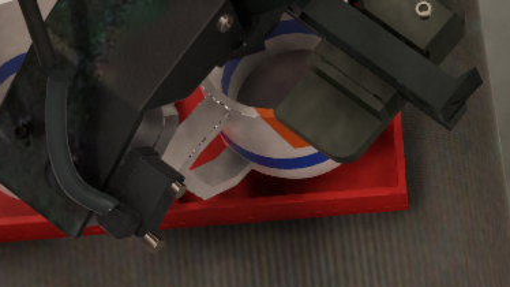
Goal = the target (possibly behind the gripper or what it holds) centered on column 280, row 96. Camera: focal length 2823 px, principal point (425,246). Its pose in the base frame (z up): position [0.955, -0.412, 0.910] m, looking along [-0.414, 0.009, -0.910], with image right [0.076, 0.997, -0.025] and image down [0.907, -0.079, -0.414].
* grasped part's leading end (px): (300,114)
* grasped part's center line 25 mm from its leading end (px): (289,82)
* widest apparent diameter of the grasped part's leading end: 144 px
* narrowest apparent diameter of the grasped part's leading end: 129 px
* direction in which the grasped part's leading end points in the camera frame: [0.11, 0.37, 0.92]
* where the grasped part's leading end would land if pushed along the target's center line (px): (301,118)
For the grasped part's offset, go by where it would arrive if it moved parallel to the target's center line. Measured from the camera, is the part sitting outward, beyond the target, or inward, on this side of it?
Inward
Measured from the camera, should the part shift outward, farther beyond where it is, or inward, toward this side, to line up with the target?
Outward
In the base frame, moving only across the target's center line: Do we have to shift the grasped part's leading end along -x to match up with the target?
yes
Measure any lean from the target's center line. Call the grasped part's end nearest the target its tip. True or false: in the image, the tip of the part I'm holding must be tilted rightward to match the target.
False
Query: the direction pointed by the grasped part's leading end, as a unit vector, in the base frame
[-0.03, 0.08, -1.00]
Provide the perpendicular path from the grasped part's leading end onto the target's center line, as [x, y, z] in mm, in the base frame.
[-9.3, -6.4, 0.0]
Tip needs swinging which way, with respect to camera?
Toward the camera.
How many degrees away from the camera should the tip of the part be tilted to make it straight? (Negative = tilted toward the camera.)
-2°
